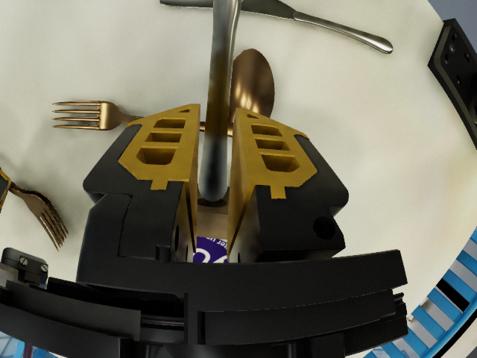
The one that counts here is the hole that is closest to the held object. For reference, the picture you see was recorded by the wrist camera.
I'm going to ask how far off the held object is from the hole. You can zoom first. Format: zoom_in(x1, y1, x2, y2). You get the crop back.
zoom_in(160, 90, 290, 220)
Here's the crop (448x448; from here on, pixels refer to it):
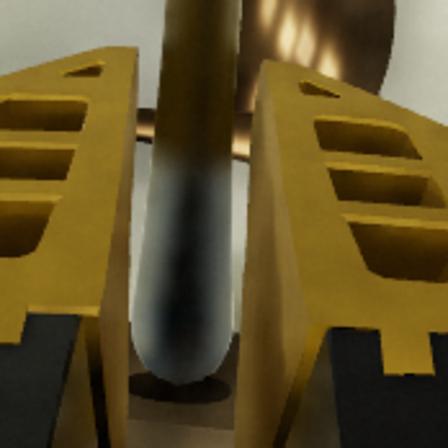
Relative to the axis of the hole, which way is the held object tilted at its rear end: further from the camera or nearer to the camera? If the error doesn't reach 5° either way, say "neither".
neither
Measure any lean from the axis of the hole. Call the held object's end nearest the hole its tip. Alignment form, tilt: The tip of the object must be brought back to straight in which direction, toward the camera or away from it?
The tip must be brought back 2° toward the camera.
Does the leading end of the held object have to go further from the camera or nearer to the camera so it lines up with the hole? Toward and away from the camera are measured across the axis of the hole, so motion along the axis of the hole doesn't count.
further
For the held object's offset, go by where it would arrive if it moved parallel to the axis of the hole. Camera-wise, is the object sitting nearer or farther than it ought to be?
nearer
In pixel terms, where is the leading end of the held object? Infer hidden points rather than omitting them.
(178, 376)
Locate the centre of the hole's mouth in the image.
(177, 387)
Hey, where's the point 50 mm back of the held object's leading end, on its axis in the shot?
(197, 140)
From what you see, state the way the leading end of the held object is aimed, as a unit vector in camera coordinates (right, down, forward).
[-0.12, 0.71, 0.70]
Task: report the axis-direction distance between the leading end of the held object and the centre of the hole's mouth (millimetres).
5 mm
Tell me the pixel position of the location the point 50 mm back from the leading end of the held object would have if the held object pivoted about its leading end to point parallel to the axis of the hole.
(197, 133)
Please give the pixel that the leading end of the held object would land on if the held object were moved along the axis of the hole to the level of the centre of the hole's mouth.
(177, 395)
